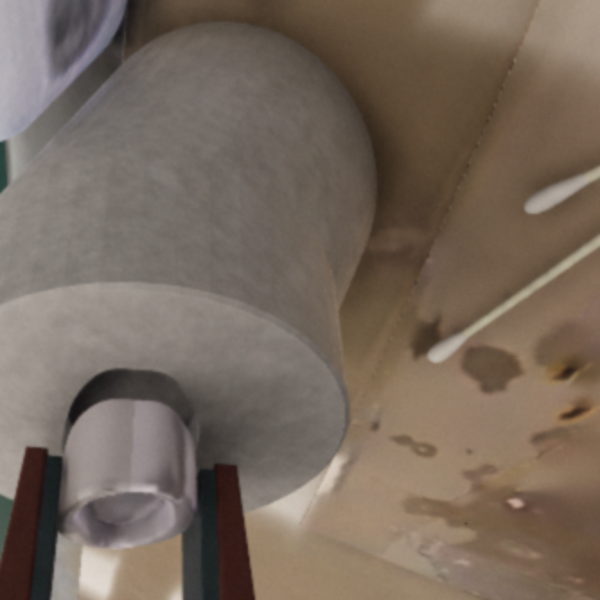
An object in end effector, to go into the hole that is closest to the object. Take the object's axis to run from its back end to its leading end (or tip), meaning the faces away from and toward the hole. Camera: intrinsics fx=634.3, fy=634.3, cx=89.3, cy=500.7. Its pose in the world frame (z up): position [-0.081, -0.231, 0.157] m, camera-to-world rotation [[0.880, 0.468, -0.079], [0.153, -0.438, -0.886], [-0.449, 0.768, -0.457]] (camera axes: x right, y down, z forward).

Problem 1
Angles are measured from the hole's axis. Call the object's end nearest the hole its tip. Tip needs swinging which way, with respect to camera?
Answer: Away from the camera.
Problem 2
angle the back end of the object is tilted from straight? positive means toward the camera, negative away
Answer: -6°
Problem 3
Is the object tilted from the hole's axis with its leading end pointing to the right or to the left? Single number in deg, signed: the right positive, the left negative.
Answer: -1
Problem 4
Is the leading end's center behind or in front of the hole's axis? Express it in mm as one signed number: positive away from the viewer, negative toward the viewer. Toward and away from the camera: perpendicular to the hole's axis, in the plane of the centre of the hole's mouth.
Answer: -0.1
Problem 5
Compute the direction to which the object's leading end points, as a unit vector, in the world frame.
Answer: [-0.40, 0.10, -0.91]
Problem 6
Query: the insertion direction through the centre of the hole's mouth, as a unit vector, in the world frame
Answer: [-0.38, 0.00, -0.93]
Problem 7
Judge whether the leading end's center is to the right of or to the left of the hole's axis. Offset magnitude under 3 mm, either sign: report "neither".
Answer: neither
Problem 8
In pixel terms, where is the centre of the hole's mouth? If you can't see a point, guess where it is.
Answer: [129, 441]
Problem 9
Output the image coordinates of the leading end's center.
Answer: [127, 455]
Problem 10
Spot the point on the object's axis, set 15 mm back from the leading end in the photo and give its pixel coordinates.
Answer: [124, 521]
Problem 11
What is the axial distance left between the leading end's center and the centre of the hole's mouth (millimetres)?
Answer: 3.7 mm
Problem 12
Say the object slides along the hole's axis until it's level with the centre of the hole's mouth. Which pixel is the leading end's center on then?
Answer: [128, 440]
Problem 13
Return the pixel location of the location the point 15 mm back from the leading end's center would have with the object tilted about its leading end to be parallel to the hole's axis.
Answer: [123, 518]
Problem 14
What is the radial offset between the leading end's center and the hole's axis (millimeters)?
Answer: 0.2 mm
